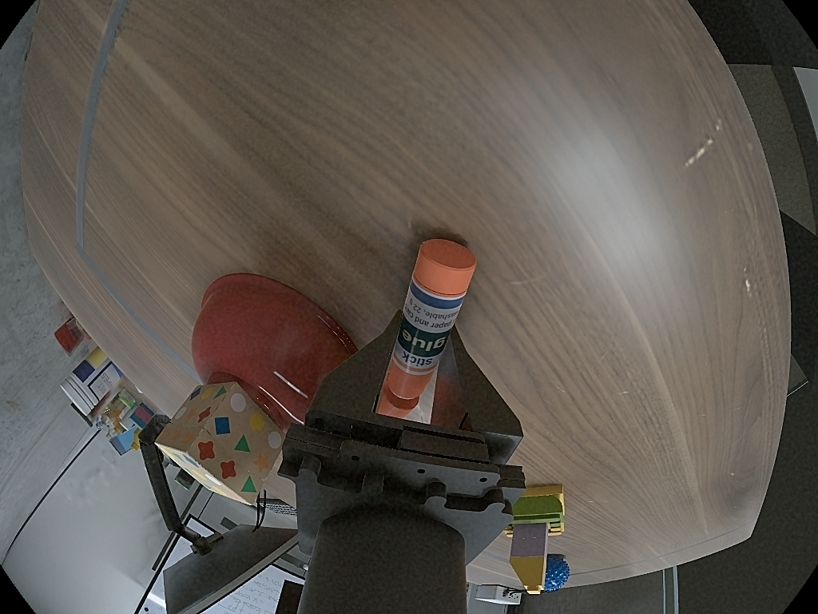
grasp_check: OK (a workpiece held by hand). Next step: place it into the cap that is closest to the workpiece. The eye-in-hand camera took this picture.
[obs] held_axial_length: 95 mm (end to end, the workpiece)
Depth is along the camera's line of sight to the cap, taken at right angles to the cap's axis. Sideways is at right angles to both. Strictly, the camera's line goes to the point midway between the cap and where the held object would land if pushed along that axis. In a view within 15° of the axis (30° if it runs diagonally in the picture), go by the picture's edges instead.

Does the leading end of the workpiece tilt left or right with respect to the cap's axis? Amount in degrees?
15° right

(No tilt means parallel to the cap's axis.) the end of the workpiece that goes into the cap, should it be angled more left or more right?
left

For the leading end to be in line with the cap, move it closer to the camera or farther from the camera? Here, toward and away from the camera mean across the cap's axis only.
Farther

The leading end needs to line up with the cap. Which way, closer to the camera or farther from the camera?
Farther

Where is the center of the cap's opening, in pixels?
(401, 392)

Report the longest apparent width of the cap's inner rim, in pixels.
37

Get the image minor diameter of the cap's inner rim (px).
28

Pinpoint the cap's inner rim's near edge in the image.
(391, 402)

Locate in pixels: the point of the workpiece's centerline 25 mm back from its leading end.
(414, 359)

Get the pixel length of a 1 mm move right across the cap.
1.6

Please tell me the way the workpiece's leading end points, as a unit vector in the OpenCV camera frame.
[-0.21, 0.76, 0.62]

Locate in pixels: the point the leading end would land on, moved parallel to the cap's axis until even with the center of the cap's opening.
(398, 393)
